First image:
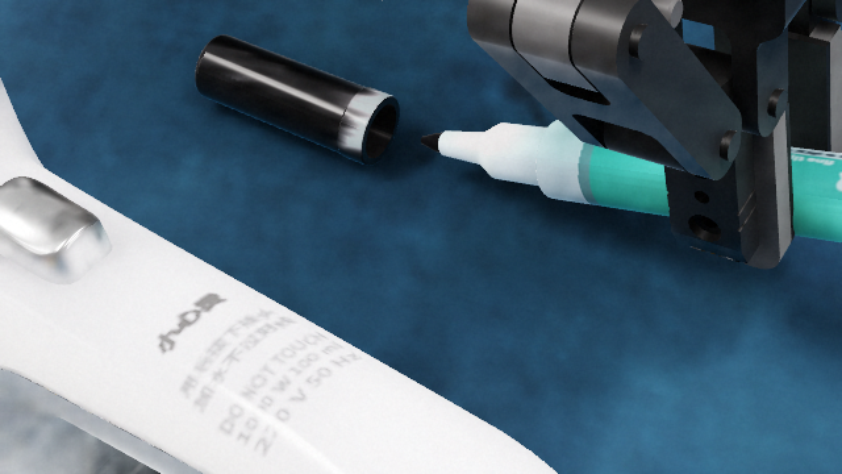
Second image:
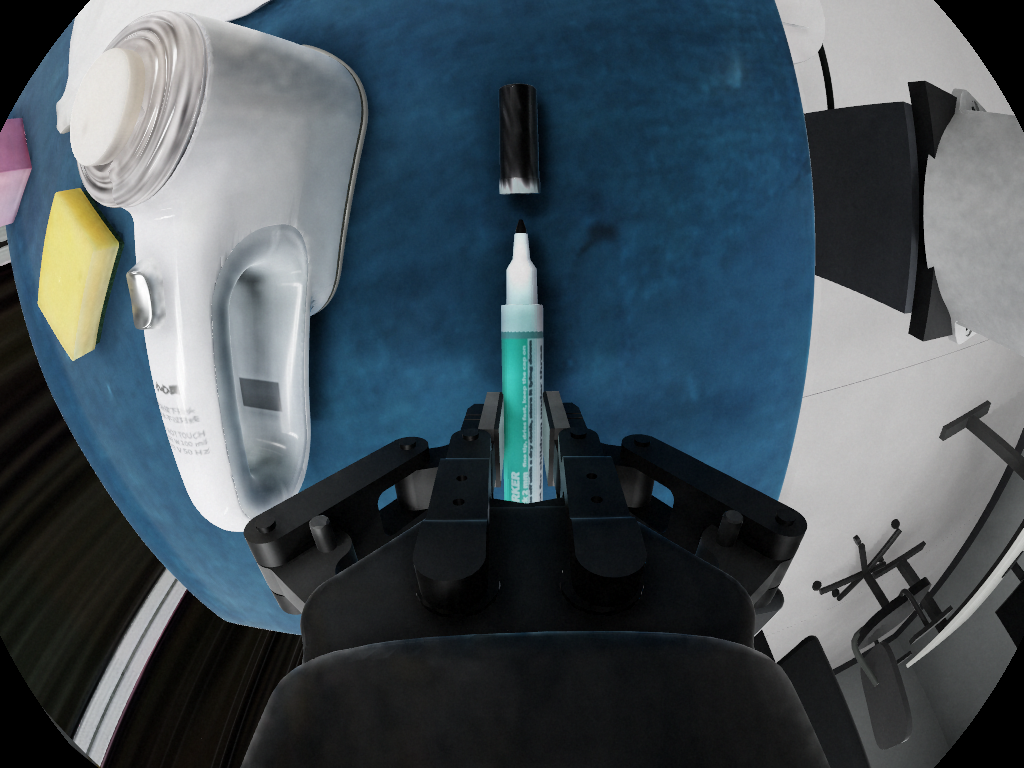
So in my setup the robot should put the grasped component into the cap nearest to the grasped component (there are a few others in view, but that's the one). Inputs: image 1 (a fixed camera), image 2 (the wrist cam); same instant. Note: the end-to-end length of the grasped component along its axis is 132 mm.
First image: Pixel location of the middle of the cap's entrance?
x=381, y=131

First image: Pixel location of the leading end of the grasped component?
x=422, y=140

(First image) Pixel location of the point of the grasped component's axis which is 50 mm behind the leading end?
x=625, y=168

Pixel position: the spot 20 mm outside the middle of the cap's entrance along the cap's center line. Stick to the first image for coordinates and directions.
x=461, y=163

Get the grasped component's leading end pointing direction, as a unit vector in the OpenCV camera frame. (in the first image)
[-0.80, -0.14, 0.59]

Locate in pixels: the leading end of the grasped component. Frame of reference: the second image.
x=520, y=219

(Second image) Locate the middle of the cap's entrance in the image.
x=519, y=193

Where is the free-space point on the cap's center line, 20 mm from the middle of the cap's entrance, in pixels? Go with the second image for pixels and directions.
x=520, y=242

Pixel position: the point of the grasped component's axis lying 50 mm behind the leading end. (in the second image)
x=522, y=346

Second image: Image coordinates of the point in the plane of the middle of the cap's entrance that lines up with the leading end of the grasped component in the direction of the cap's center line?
x=520, y=193

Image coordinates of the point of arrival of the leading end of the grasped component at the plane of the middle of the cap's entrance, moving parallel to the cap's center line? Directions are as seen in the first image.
x=380, y=123

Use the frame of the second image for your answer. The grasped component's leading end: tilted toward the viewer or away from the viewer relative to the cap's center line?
away

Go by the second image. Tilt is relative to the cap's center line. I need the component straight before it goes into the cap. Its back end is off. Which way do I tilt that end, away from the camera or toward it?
Away from the camera.

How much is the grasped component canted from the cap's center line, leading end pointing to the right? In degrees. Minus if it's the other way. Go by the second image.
0

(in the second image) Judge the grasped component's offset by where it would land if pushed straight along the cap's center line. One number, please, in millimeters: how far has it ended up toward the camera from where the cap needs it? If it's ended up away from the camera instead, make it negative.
+2.2 mm

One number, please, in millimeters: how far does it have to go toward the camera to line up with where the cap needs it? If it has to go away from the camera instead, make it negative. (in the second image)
-2.2 mm

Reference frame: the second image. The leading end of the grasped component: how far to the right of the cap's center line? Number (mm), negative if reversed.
0.2

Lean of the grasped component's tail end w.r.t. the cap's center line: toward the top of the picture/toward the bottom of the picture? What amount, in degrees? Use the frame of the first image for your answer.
up, 11°

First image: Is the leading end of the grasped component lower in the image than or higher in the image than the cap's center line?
higher
